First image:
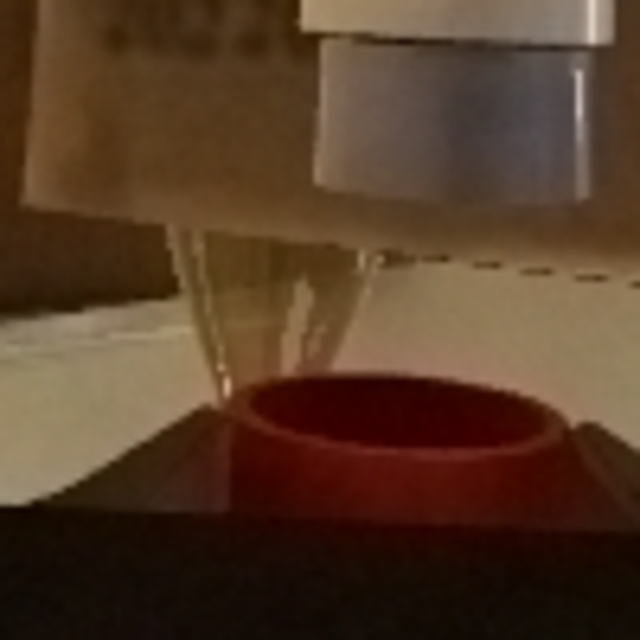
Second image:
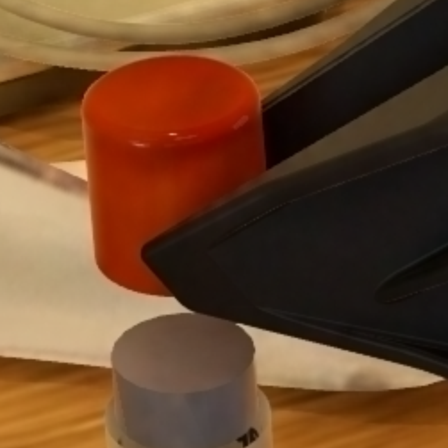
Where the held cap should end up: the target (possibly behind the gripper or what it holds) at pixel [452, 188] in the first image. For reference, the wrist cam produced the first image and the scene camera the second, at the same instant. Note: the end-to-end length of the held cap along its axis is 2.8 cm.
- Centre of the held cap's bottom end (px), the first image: [398, 410]
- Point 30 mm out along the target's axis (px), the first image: [438, 621]
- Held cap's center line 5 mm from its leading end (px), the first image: [394, 482]
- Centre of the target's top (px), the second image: [182, 352]
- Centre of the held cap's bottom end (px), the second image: [183, 251]
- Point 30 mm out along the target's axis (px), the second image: [173, 184]
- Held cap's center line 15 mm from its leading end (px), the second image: [177, 165]
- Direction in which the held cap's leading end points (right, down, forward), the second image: [0.09, 0.88, 0.47]
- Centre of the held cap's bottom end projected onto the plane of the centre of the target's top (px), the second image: [188, 339]
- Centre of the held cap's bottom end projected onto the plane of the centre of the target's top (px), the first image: [407, 186]
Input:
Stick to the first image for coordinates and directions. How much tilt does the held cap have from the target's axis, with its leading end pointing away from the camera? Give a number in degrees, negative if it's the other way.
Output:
-1.3
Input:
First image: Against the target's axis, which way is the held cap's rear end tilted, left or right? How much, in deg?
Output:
1.2° left
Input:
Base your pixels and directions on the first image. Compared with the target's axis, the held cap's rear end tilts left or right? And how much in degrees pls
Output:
1.2° left
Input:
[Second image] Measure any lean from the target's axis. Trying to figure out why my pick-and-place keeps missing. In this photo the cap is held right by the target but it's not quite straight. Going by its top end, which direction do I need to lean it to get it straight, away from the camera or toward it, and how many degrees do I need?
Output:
Toward the camera, 1.5°
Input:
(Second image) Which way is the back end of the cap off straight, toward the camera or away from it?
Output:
Away from the camera, by 1.5°.
